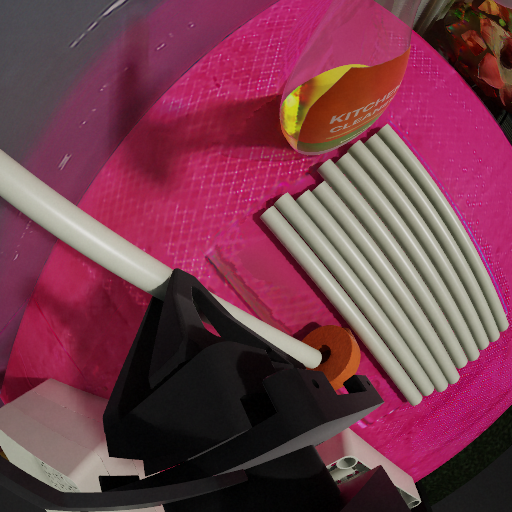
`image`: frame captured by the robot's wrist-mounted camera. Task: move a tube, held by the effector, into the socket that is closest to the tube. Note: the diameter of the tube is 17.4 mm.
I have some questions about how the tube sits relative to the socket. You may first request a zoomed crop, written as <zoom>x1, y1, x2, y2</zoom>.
<zoom>250, 300, 350, 400</zoom>
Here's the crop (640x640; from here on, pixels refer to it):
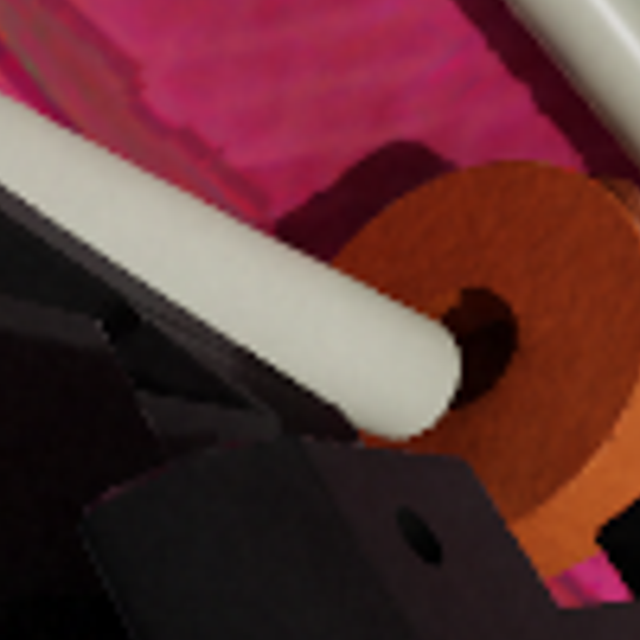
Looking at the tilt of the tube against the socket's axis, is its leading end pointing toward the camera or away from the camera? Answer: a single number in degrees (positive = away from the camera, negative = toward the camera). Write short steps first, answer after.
Leading end at x=403, y=377
50 mm back along its center line: x=176, y=273
If it were straight, that would be at x=186, y=212
The difference has a component of 27.1 px toward the camera
At about 5.71 px/mm, that's 27.1 / 5.71 = 4.7 mm
Its back end leans asin(4.7 / 50) = 5° that way, so its leading end points away from the camera
So: +5
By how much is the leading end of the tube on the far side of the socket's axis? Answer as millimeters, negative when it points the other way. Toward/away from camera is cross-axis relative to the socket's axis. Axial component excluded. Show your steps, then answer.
Leading end at x=403, y=377, socket at x=456, y=347
Gap along the axis ≈ 9.3 mm
Pushed straight in, it lands at x=436, y=401
Its miss has a component of 18.5 px toward the camera
Scale that way ≈ 5.45 px/mm
Offset = 18.5 / 5.45 = 3.4 mm
So: -3.4
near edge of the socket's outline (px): x=499, y=380
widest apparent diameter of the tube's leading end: 128 px
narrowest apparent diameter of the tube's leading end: 104 px
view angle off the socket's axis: 39°
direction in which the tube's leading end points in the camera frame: [0.67, 0.51, 0.54]
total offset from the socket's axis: 8.4 mm
